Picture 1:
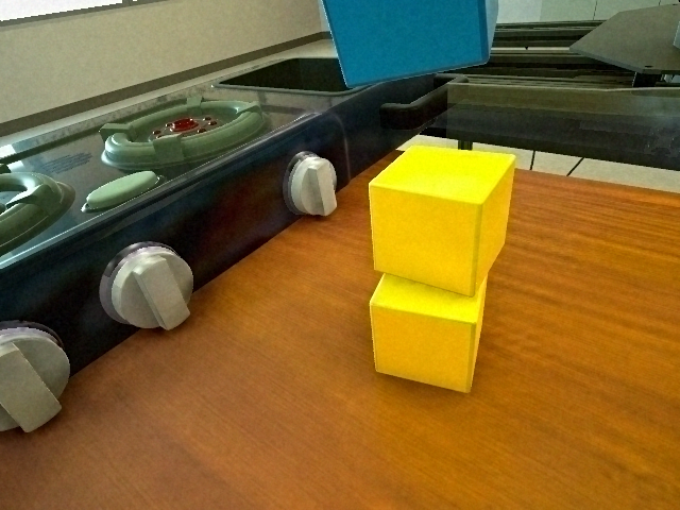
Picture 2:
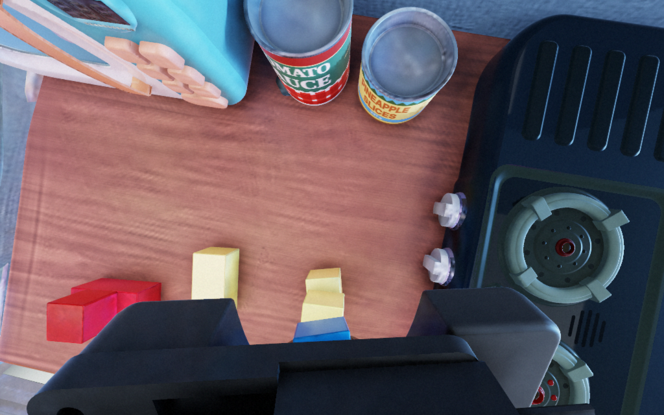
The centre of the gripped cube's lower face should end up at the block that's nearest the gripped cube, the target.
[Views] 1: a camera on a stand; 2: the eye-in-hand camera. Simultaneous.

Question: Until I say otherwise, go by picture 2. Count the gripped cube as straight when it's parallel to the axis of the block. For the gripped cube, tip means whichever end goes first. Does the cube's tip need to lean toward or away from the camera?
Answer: It needs to lean toward the camera.
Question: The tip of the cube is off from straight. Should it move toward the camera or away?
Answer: toward
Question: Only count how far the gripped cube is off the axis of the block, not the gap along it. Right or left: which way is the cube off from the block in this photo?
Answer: It's off to the right.
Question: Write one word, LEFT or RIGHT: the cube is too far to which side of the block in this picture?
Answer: RIGHT
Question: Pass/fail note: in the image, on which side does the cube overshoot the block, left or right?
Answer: Right
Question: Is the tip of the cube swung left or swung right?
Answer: It's swung left.
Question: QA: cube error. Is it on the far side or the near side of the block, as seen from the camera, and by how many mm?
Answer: Near side, 3.7 mm
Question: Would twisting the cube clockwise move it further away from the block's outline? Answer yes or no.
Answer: No
